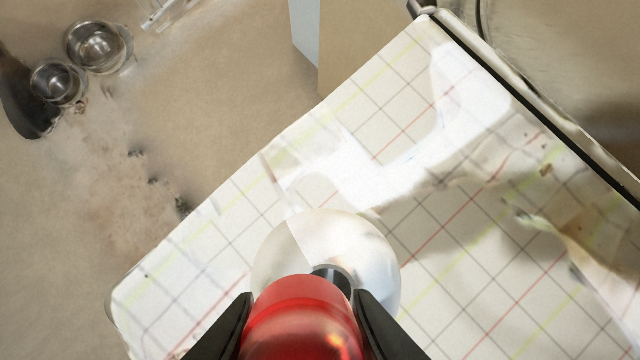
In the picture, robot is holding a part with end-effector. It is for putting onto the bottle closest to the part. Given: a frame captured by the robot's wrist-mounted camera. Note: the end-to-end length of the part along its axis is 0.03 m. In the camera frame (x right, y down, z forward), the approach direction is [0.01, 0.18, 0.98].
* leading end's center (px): [301, 323]
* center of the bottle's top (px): [326, 296]
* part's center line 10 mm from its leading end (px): [301, 340]
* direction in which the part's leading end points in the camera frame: [-0.05, 0.02, 1.00]

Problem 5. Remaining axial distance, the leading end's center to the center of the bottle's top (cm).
Can't tell exactly when looking along the axis: about 1.90 to 3.20 cm. A look from the side would settle it.
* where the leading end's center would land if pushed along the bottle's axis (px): [306, 307]
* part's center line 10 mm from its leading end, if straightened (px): [299, 332]
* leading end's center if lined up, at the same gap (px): [326, 310]

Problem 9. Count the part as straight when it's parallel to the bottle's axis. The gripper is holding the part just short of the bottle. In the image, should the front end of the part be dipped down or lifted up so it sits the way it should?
down

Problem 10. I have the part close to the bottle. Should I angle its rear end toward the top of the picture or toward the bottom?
Top

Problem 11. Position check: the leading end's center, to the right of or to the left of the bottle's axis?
left

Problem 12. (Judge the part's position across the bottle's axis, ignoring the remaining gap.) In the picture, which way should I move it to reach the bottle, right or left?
right

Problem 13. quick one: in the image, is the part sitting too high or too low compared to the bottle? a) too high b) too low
b

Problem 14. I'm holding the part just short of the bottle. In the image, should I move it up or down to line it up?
up

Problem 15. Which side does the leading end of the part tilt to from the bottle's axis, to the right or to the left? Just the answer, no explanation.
left
